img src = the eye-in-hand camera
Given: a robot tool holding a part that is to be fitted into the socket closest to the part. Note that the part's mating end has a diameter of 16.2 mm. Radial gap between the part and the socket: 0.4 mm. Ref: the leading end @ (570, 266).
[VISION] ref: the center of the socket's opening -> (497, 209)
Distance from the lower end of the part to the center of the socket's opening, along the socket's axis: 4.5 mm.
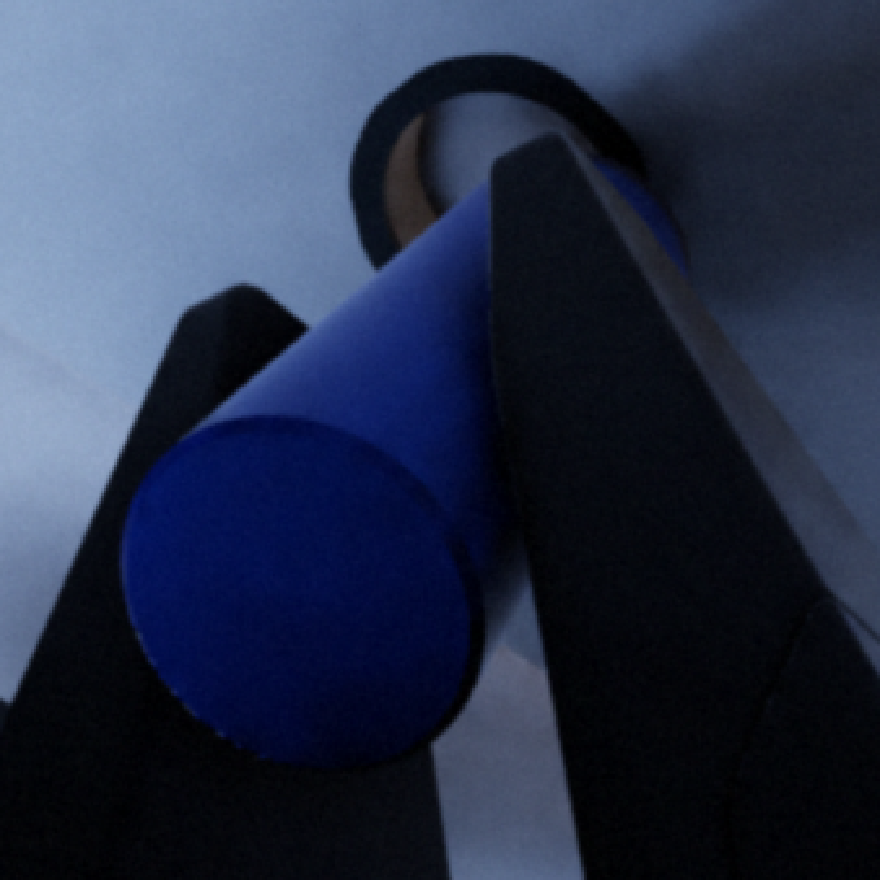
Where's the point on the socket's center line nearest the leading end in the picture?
(479, 234)
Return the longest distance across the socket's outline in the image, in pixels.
245
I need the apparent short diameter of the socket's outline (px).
217
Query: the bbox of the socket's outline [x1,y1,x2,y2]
[381, 92, 619, 319]
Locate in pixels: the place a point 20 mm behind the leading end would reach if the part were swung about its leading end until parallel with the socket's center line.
(486, 410)
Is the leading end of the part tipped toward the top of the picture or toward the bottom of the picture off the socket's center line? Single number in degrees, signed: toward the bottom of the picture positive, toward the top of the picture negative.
8
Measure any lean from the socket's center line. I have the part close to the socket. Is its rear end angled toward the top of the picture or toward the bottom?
Top
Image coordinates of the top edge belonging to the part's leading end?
(582, 148)
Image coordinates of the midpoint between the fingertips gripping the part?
(399, 276)
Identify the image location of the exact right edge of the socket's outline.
(620, 227)
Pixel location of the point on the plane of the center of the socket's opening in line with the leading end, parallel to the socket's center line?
(586, 240)
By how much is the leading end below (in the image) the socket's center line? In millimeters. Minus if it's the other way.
1.3
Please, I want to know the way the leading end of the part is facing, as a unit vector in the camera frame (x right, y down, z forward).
[0.35, -0.28, 0.89]
